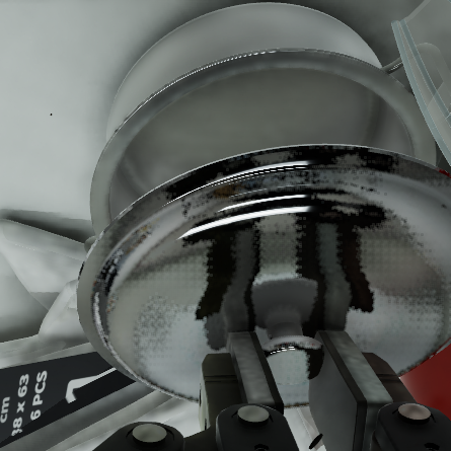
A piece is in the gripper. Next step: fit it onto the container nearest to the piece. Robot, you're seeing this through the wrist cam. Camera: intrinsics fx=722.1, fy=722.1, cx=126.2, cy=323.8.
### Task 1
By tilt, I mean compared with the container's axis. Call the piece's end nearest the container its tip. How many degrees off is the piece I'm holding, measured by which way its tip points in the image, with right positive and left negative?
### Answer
2.7°
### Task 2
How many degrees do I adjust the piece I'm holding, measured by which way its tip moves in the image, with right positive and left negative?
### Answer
-2.7°
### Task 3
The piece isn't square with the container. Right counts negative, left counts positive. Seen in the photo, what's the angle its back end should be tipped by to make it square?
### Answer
-2.7°
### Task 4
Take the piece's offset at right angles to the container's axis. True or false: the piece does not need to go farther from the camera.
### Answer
False
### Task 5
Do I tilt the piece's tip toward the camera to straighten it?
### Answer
No.
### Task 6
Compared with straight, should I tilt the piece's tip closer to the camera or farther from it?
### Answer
Farther from the camera.
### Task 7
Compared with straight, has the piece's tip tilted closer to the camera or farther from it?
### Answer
Closer to the camera.
